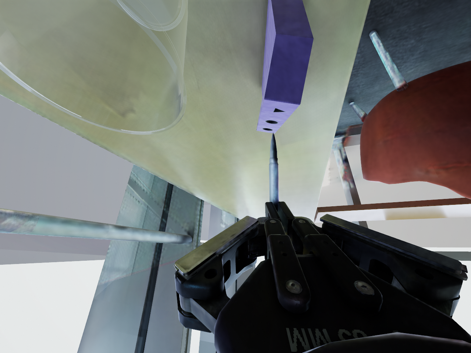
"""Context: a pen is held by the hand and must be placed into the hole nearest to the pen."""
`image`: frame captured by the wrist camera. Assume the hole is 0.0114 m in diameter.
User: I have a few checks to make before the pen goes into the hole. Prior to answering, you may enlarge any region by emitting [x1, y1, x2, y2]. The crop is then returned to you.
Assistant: [240, 90, 340, 190]
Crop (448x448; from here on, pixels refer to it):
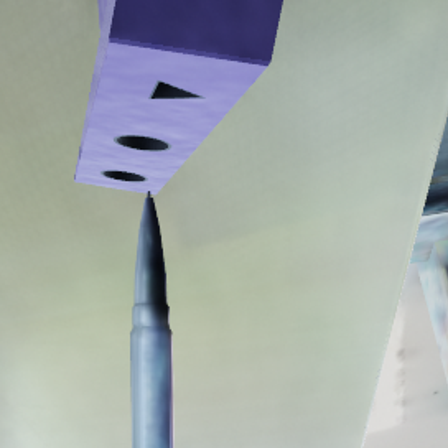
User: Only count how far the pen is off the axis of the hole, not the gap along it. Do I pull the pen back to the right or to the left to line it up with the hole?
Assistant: left
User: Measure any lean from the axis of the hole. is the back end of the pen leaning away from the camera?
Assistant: no
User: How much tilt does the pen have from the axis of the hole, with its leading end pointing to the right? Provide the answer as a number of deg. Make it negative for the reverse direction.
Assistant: -11
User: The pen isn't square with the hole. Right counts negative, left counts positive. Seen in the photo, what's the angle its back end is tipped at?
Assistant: -11°
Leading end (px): (148, 191)
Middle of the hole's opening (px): (142, 143)
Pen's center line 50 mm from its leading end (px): (151, 422)
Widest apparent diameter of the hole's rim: 53 px
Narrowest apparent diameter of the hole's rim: 13 px
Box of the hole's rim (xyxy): [116, 135, 168, 150]
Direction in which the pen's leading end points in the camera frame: [-0.01, -1.00, 0.00]
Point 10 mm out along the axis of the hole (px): (133, 189)
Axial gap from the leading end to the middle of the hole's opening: 10.5 mm
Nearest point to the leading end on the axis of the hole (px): (133, 191)
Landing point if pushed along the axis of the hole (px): (158, 142)
